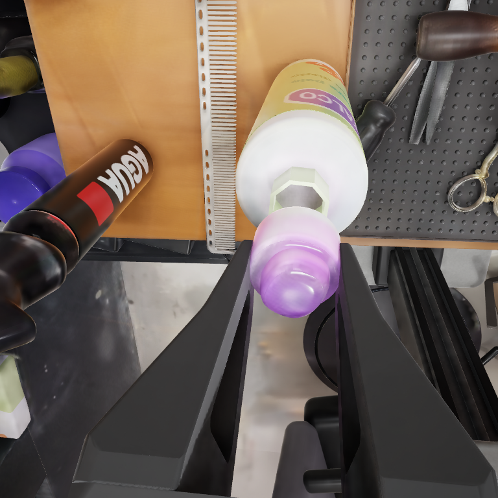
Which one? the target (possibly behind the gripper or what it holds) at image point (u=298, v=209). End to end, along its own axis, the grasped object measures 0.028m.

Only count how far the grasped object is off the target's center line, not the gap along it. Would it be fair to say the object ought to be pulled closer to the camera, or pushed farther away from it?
pulled
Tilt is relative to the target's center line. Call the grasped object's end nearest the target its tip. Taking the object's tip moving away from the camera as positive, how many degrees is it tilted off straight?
-6°
